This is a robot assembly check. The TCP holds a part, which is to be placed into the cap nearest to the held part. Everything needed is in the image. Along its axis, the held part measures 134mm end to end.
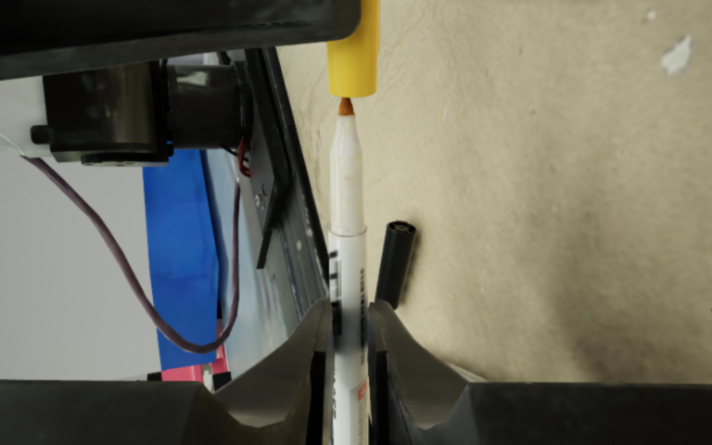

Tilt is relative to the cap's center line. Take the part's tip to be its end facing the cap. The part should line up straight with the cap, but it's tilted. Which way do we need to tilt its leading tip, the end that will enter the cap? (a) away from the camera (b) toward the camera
b
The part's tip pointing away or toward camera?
away
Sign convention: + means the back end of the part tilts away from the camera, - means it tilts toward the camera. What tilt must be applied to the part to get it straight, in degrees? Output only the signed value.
+3
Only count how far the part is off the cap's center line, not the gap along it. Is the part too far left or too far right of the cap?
left
